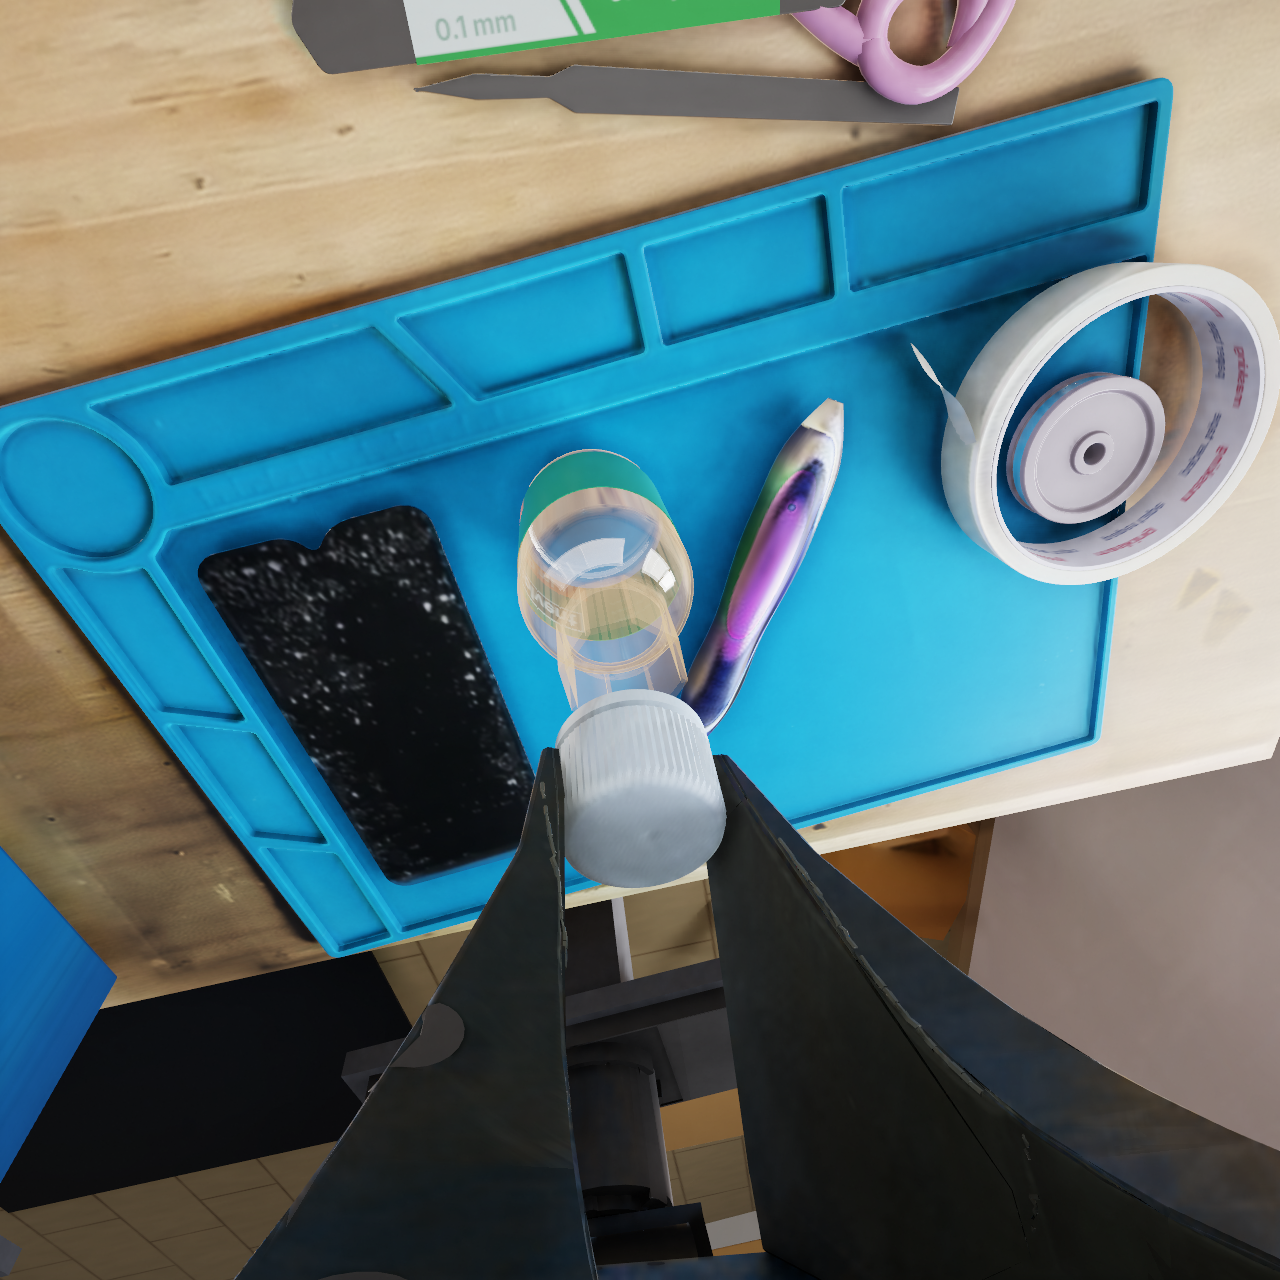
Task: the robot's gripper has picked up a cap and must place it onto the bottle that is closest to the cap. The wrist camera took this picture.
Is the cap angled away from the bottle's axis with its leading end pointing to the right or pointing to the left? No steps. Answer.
Right
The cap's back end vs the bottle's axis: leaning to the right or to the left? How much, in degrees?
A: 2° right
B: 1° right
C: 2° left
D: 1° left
C
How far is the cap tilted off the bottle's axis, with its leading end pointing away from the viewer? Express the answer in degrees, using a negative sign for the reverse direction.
-5
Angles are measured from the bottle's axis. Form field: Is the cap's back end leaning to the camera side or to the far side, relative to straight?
The back end leans 5° to the far side.
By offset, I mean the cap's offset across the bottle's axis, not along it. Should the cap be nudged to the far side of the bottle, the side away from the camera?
No
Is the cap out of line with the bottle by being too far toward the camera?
No
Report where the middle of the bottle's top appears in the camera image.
(624, 675)
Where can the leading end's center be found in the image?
(631, 748)
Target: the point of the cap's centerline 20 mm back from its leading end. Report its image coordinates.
(641, 823)
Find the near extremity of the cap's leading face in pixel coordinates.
(619, 690)
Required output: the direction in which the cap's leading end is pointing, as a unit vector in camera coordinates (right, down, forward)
[-0.11, -0.56, 0.82]
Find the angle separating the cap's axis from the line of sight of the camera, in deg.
44°
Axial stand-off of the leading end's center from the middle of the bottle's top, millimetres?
4 mm
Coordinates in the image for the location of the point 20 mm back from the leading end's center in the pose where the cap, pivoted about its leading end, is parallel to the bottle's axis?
(644, 816)
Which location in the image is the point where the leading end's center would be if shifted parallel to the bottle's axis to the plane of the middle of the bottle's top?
(628, 737)
